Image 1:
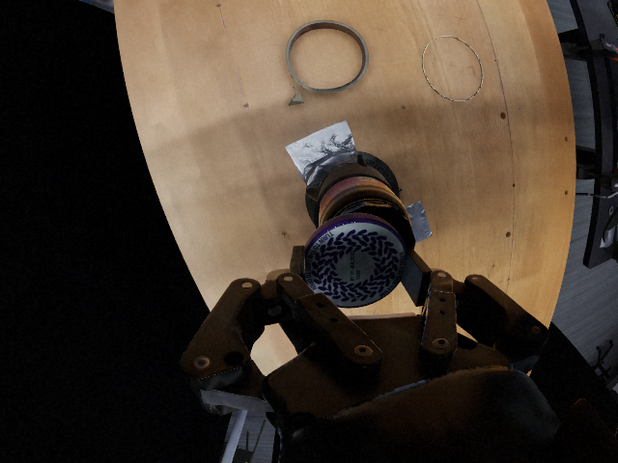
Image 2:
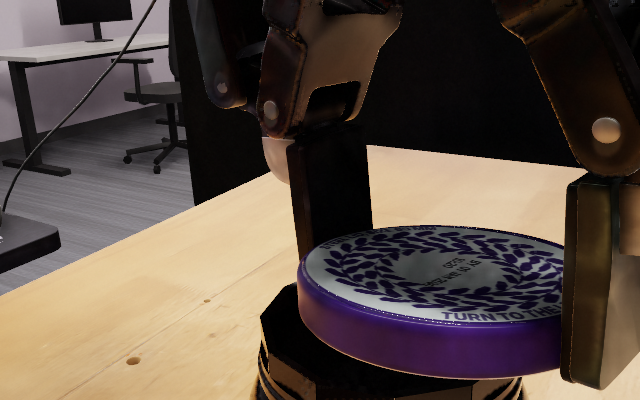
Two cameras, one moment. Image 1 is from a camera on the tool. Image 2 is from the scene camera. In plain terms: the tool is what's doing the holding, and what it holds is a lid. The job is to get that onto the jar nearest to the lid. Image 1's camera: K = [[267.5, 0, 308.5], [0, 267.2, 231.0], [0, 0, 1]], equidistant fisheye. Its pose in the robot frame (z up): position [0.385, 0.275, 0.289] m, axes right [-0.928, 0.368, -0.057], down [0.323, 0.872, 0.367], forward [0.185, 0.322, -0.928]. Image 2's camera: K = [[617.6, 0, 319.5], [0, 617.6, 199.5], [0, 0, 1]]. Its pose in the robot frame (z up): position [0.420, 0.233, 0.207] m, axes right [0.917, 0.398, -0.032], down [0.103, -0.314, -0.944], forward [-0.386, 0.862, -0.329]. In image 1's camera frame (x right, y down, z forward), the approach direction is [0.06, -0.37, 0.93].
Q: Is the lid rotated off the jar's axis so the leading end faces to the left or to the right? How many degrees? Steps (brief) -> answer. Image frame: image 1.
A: Leading end at (353, 260)
10 mm back along its center line: (355, 269)
If it were straight, that would be at (355, 267)
The difference has a component of 0.6 px to the right
At about 1.65 px/mm, that's 0.6 / 1.65 = 0.4 mm
Its back end leans asin(0.4 / 10) = 2° that way, so its leading end points to the left
So: left, 2 deg
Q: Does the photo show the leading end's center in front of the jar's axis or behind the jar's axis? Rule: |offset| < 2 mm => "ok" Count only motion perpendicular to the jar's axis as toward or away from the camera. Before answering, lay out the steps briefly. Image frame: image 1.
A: Image 1: leading end at (353, 260), jar at (371, 249)
Image 2: leading end at (446, 306), jar at (388, 315)
Let g be the gap along the axis, d the offset away from image 1's camera, and s the offset to the right in image 1
s ≈ -13.2 mm
In image 1 it looks 2.4 mm out along the axis: 0.46 g + 0.89 d + 0.07 s = 2.4
In image 2 it looks 2.5 mm out along the axis: 0.87 g + 0.47 d + 0.17 s = 2.5
Solving: g = 4.8 mm, d = 1.3 mm
So: ok
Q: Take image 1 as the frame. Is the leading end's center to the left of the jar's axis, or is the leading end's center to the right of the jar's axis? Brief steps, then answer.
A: Leading end at (353, 260), jar at (371, 249)
Gap along the axis ≈ 4.8 mm
Pushed straight on, it lands at (352, 256)
Its miss has a component of 20.2 px to the left
Scale that way ≈ 1.53 px/mm
Offset = 20.2 / 1.53 = 13.2 mm
So: left
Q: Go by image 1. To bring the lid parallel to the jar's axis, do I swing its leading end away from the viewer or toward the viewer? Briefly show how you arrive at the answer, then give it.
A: If it were straight, the lid would be seen about 28° from end-on
It's seen about 34° from end-on
Its back end leans 34 - 28 = 6° away from the viewer, so its leading end points toward the viewer
So: away
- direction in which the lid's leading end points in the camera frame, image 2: [0.02, 0.97, 0.22]
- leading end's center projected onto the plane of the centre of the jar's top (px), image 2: (445, 324)
